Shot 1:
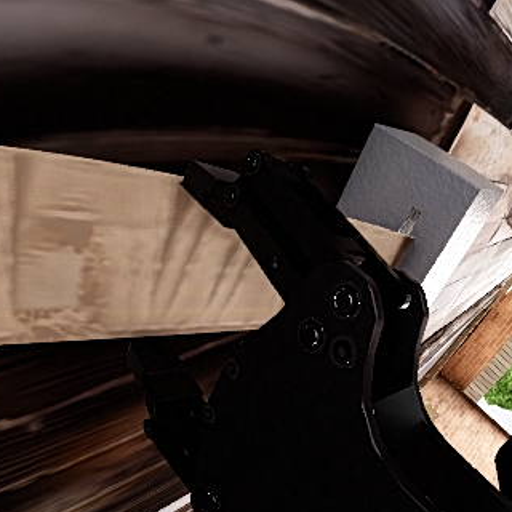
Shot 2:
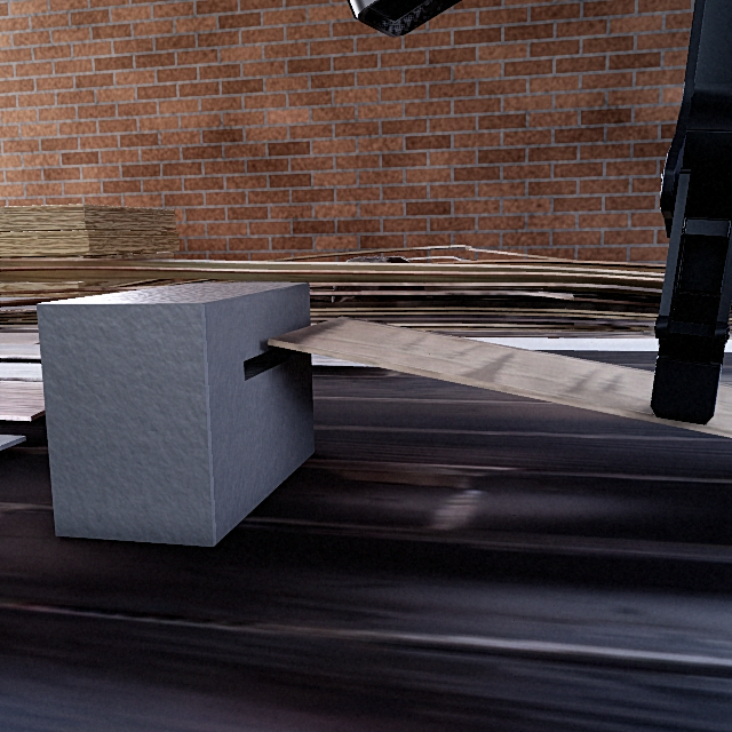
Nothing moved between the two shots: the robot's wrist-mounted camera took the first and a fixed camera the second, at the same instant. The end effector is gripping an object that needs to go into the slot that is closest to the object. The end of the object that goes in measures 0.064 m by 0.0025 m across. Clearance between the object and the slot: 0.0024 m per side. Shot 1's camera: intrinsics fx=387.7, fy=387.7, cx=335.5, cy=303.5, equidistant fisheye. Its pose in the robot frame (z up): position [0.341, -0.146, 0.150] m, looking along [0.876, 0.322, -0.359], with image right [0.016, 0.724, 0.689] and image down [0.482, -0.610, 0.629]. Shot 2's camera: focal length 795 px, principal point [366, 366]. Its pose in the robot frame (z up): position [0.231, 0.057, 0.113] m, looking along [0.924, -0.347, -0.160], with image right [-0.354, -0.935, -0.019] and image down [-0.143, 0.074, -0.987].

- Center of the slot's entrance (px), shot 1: [392, 254]
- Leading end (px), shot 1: [387, 280]
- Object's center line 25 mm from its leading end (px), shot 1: [365, 278]
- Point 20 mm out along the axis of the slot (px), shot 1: [375, 258]
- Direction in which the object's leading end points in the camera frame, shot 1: [0.61, -0.01, 0.79]
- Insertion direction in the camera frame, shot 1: [0.61, -0.24, 0.75]
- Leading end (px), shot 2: [308, 329]
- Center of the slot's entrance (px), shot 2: [275, 357]
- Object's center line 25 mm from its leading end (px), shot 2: [362, 339]
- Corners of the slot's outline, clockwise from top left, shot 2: [243, 361], [300, 338], [300, 354], [244, 381]
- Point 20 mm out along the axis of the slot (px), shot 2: [322, 358]
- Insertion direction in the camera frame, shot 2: [-0.98, -0.02, 0.22]
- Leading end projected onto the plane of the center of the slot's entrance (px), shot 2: [283, 329]
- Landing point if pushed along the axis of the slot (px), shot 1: [395, 277]
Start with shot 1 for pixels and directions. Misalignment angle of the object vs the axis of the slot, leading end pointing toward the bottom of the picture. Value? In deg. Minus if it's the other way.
13
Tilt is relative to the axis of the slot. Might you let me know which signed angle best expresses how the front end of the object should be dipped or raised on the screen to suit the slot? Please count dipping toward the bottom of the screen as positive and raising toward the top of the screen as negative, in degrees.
-13°
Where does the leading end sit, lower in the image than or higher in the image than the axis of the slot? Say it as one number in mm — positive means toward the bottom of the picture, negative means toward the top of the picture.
15.0
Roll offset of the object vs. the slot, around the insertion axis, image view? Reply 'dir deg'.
ccw 3
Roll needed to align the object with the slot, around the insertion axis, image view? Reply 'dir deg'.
cw 3
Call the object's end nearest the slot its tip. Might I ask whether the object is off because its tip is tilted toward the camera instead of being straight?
No
